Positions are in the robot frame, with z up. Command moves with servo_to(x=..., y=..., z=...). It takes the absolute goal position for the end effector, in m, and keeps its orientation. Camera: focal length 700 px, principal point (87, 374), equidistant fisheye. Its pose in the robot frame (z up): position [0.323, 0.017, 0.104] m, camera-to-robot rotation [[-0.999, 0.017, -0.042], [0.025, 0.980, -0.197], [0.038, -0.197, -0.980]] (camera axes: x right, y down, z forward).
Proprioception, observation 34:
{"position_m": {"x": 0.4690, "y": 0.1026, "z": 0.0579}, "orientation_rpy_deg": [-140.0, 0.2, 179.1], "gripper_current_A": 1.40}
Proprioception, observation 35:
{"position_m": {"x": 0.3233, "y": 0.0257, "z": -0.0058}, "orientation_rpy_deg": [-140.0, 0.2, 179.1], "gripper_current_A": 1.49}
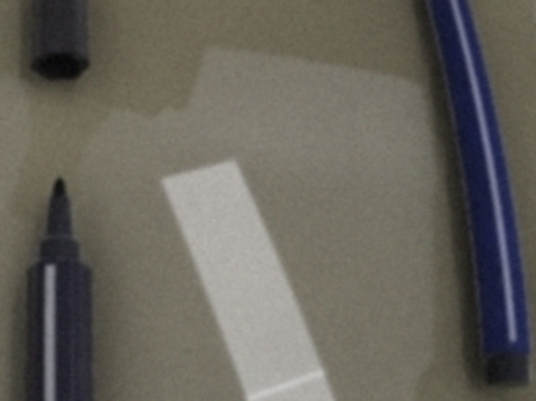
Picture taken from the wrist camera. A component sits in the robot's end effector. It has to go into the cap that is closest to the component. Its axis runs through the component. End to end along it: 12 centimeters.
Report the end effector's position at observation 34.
{"x": 0.4690, "y": 0.1026, "z": 0.0579}
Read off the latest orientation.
[-140.0, 0.2, 179.1]
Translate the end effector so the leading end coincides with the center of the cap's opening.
servo_to(x=0.3230, y=0.0008, z=-0.0065)
